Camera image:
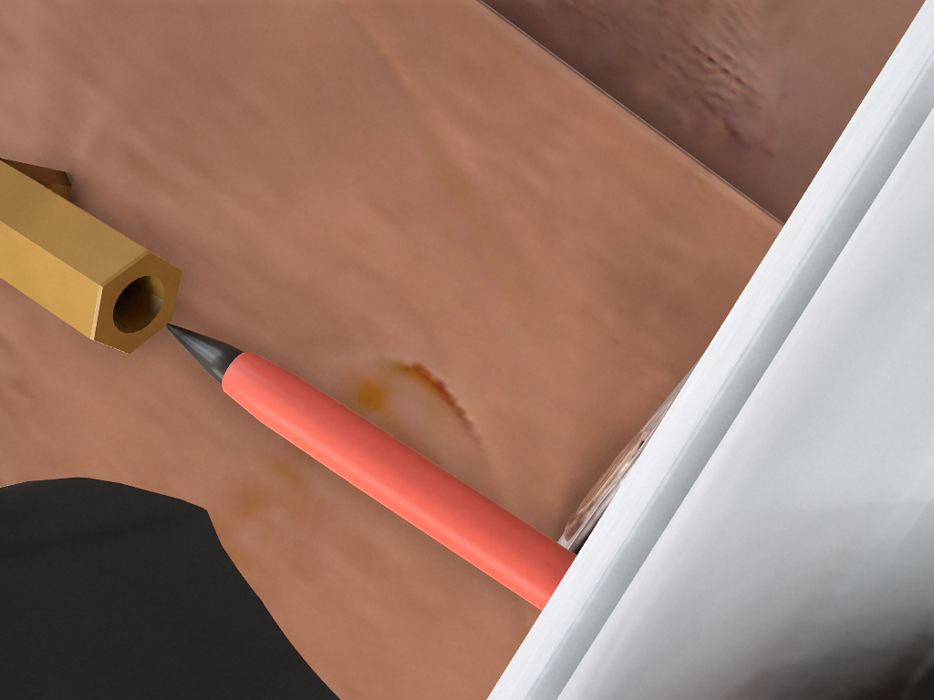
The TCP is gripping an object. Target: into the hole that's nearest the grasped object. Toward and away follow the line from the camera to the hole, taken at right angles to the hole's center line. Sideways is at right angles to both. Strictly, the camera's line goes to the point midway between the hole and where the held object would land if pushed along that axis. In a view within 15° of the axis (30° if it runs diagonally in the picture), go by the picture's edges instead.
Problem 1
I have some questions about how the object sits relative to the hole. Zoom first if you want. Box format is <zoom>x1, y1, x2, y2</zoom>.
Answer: <zoom>40, 170, 330, 460</zoom>
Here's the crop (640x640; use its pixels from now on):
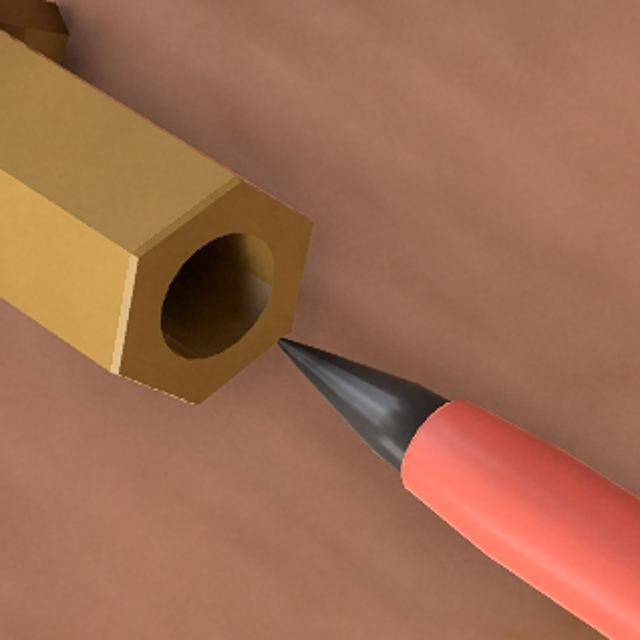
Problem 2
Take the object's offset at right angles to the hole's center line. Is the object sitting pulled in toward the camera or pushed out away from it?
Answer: Pushed out away from the camera, 4.7 mm.
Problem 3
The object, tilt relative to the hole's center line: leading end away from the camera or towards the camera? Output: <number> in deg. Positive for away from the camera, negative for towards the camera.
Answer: -10
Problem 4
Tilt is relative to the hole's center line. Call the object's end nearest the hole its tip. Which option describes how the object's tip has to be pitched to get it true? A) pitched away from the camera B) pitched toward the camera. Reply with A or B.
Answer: A
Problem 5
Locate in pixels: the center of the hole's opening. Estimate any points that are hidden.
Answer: [219, 296]
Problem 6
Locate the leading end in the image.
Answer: [280, 341]
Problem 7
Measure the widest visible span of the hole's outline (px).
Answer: 144 px
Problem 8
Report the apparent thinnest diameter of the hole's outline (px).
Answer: 93 px
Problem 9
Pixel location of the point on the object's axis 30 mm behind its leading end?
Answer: [623, 566]
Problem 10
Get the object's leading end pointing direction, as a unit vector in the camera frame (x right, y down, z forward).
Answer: [-0.84, -0.52, 0.19]
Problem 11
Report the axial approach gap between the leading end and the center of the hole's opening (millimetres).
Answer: 2.7 mm
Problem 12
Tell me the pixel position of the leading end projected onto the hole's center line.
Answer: [246, 314]
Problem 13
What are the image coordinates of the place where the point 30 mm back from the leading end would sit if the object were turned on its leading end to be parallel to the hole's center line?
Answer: [600, 548]
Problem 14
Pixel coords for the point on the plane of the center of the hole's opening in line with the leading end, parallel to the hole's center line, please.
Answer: [253, 323]
